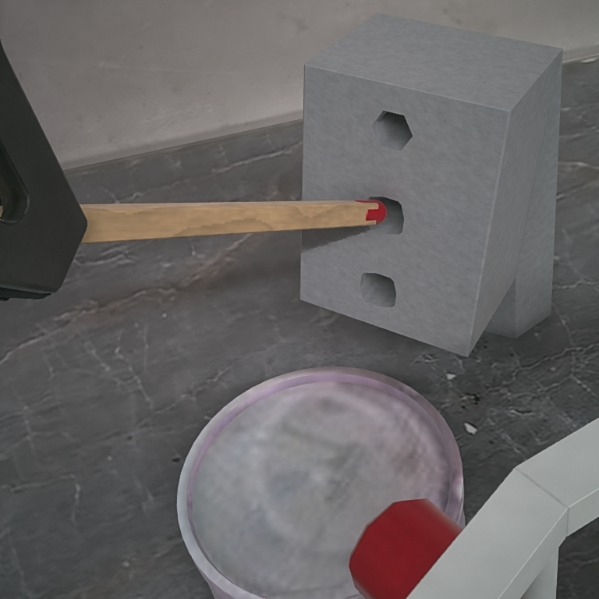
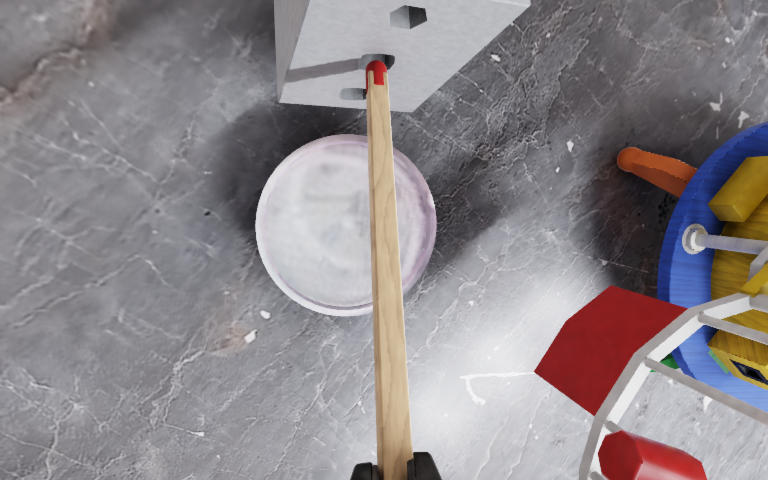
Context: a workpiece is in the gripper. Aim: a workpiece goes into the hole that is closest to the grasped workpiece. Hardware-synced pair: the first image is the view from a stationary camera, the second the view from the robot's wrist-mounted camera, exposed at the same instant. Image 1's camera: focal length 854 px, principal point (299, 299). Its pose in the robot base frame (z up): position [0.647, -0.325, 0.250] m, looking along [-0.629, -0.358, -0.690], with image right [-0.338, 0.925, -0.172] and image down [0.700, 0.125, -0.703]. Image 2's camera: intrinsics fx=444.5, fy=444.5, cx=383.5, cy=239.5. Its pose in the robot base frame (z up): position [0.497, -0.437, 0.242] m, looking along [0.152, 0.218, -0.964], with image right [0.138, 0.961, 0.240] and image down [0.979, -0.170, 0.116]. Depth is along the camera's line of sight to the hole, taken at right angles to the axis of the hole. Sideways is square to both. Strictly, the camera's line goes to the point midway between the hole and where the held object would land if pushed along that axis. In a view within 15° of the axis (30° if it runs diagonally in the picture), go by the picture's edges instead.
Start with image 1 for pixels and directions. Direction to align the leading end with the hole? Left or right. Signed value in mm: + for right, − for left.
1.7
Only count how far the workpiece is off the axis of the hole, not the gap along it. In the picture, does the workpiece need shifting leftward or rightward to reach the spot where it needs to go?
It needs shifting rightward.
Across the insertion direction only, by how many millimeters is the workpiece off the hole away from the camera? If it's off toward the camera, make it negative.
-1.0 mm
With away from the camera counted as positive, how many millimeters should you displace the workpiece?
1.0 mm
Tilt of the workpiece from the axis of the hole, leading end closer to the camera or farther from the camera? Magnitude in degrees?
Farther, 16.4°
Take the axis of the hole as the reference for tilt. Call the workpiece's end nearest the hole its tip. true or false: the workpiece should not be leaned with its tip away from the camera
true
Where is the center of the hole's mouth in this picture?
(384, 215)
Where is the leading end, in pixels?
(380, 212)
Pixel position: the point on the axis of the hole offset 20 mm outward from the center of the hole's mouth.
(355, 248)
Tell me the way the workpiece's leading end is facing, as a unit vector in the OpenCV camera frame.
[0.56, -0.10, 0.82]
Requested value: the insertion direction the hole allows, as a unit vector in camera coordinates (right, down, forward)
[0.48, -0.52, 0.70]
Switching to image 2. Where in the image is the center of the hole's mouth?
(376, 62)
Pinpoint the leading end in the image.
(375, 64)
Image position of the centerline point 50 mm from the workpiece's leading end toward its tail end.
(381, 183)
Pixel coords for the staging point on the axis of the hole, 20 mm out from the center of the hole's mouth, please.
(379, 119)
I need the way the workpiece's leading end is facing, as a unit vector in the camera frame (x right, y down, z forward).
[-0.04, -0.87, 0.50]
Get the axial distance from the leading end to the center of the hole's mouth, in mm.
1.5 mm
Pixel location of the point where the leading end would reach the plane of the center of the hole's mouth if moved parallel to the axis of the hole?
(375, 59)
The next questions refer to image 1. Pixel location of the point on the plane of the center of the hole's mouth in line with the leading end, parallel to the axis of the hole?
(382, 209)
